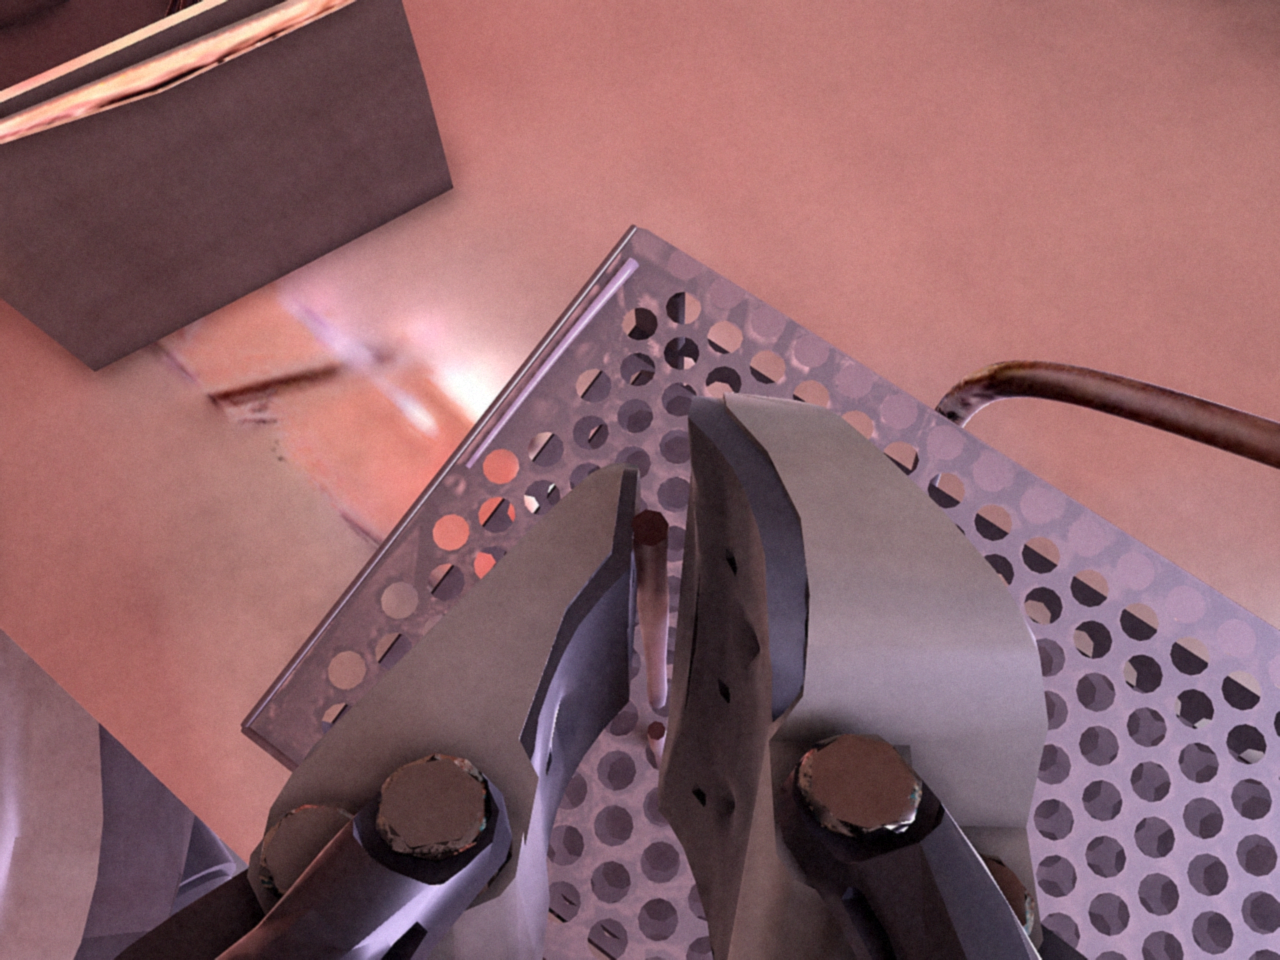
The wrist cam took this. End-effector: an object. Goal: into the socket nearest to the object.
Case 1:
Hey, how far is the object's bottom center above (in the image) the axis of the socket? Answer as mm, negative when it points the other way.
-2.4
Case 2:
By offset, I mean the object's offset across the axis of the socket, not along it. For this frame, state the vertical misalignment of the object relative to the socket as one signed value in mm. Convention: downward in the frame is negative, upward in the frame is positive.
-2.4 mm
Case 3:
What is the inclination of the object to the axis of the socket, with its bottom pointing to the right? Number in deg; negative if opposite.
-1
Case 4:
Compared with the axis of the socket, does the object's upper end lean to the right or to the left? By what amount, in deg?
right, 1 degree
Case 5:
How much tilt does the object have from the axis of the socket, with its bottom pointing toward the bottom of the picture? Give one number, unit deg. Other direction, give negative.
+3
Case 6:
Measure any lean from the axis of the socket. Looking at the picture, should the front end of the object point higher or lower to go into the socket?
higher
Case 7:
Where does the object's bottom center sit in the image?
(657, 700)
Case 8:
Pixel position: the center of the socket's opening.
(667, 698)
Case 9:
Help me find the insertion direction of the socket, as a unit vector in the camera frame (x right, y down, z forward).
[0.03, 0.26, 0.96]
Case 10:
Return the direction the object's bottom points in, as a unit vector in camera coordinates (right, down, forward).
[0.02, 0.31, 0.95]
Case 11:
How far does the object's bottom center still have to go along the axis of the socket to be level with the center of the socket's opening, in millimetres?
Can't tell exactly when looking along the axis: about 6 to 32 mm. A side view would settle it.
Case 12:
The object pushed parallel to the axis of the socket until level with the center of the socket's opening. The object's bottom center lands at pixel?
(659, 709)
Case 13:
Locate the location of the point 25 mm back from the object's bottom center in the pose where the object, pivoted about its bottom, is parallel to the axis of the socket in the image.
(655, 687)
